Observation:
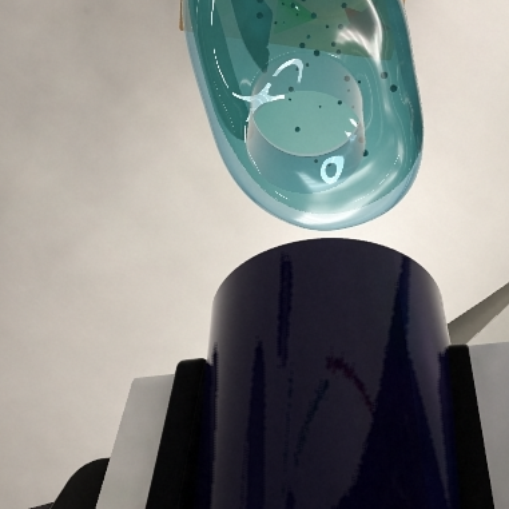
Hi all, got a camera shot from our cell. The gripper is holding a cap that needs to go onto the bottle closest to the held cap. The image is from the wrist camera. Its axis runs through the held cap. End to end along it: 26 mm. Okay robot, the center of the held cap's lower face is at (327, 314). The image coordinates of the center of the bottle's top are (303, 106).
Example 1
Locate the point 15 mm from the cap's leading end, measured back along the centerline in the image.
(333, 454)
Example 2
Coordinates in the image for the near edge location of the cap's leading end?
(328, 235)
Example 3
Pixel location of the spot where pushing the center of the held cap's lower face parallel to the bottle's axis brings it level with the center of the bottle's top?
(321, 112)
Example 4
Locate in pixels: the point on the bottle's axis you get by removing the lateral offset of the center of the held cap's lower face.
(301, 307)
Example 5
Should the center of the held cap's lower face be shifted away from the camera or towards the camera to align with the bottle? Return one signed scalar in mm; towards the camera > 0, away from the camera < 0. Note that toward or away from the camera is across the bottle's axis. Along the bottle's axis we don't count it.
+1.0
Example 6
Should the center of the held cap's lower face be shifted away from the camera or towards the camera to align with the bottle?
towards
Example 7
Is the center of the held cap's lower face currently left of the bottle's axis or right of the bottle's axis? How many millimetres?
right, 2.4 mm
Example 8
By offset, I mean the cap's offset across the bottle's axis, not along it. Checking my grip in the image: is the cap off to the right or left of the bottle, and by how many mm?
Right, 2.4 mm
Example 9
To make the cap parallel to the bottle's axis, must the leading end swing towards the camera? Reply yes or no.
no
